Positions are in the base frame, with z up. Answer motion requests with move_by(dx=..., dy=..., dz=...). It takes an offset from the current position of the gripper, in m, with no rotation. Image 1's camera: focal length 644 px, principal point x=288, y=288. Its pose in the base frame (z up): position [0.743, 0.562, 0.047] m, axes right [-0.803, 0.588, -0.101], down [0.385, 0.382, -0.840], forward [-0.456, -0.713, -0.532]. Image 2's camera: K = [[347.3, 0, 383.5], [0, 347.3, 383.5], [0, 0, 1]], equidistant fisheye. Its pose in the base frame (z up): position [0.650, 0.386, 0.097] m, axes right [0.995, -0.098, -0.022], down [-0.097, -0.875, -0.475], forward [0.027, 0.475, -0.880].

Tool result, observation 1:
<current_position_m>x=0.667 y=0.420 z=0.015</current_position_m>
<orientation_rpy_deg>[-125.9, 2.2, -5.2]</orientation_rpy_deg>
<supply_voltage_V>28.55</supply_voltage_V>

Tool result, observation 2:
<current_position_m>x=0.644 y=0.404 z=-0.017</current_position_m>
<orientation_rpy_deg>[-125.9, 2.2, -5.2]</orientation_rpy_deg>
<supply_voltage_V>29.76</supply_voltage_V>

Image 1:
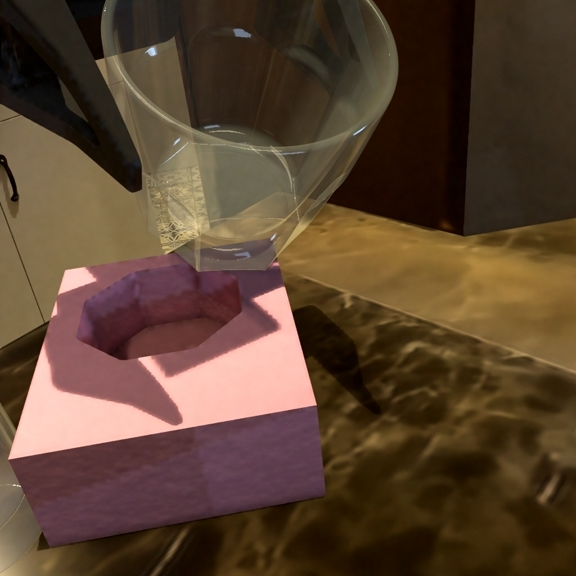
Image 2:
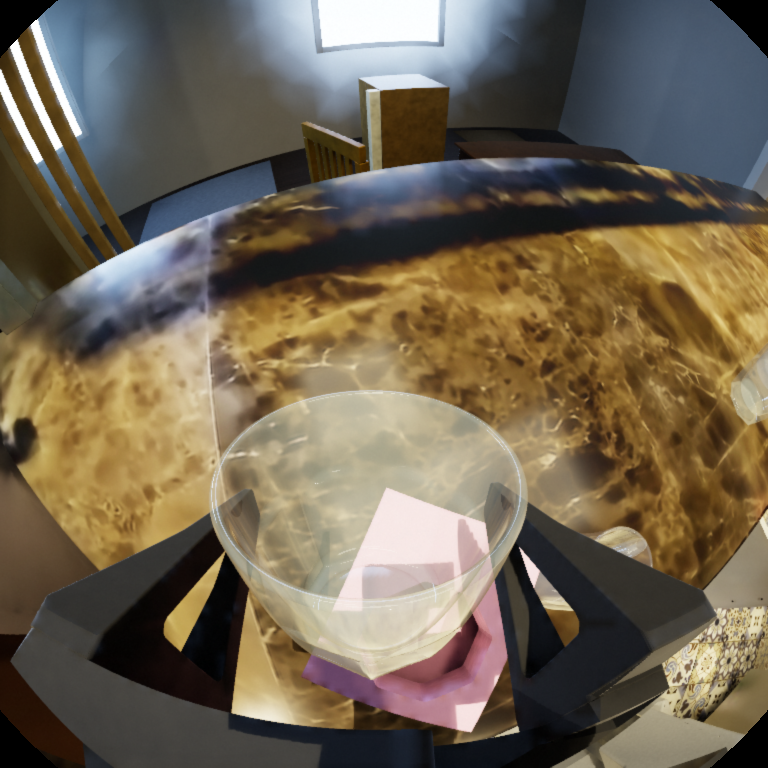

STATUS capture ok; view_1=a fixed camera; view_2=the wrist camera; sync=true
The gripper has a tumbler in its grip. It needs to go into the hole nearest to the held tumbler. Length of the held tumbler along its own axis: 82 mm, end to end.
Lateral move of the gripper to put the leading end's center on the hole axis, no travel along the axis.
move_by(dx=0.023, dy=-0.031, dz=0.000)

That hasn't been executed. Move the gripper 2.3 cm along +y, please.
move_by(dx=0.000, dy=0.023, dz=0.000)

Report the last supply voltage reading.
29.76 V
